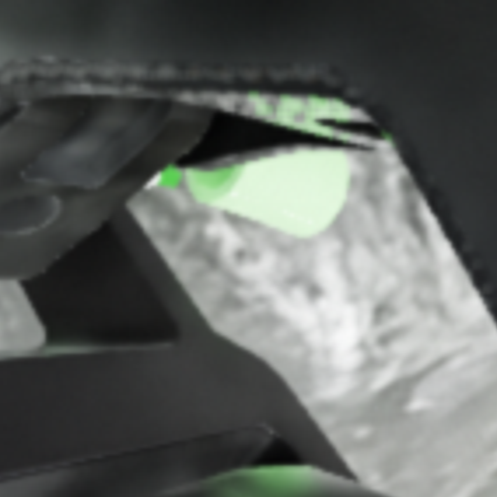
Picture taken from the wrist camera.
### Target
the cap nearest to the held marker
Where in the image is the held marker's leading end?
[174, 175]
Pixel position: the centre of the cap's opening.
[216, 152]
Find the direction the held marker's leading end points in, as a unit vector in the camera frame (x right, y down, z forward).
[0.70, 0.20, 0.69]
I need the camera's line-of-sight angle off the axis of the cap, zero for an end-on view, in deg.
55 degrees
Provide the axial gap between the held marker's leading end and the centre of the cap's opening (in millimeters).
5.4 mm
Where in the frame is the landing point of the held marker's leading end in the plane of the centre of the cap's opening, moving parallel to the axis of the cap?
[200, 184]
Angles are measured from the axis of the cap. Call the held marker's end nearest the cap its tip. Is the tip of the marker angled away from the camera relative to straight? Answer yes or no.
yes
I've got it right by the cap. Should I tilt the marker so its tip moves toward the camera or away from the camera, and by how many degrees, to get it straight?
Tip toward the camera, 10°
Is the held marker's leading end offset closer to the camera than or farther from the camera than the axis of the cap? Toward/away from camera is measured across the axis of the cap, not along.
farther
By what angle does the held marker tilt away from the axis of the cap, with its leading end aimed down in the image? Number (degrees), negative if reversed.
-5
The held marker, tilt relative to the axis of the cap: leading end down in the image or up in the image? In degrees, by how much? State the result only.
up, 5 degrees
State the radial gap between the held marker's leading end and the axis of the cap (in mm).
6.0 mm
